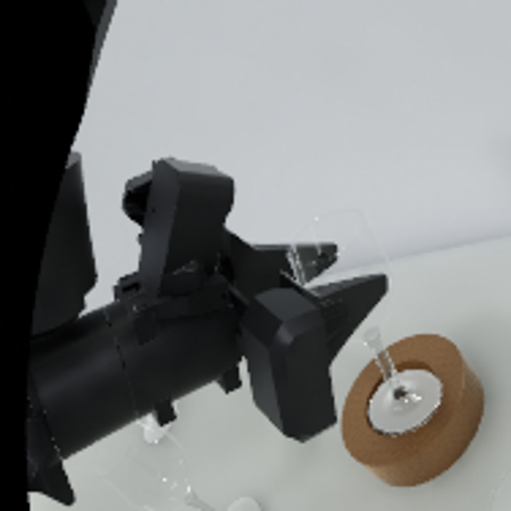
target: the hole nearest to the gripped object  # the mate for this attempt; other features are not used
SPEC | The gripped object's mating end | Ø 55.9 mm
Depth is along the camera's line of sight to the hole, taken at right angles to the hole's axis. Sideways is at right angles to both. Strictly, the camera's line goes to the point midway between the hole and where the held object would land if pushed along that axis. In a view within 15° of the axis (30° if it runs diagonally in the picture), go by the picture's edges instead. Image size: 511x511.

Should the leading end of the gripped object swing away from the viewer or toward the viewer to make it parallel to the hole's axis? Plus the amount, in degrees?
0.4° toward

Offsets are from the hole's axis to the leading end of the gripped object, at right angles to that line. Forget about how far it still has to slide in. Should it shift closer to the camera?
No

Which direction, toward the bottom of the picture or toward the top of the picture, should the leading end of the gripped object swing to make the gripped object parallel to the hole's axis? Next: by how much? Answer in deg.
11.0° up

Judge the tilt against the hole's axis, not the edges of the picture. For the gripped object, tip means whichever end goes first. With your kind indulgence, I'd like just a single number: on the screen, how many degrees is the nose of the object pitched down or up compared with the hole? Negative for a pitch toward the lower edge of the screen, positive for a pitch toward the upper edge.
-11.0°

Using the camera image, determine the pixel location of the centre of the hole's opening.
(399, 396)

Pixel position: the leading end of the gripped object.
(405, 403)

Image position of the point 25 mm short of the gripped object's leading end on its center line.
(392, 377)

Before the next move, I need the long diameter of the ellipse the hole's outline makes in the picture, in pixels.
86

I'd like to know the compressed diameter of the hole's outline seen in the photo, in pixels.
57

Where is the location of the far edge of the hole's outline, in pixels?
(381, 376)

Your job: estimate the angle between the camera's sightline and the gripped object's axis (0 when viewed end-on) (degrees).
48.3

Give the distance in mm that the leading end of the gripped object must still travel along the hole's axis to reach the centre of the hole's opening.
Unclear from this far: probably 0 to 23 mm. A closer look would settle it.

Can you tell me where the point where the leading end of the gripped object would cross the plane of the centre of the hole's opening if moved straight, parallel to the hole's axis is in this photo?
(409, 407)

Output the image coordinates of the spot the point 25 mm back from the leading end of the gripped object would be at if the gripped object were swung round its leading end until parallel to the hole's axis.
(386, 382)
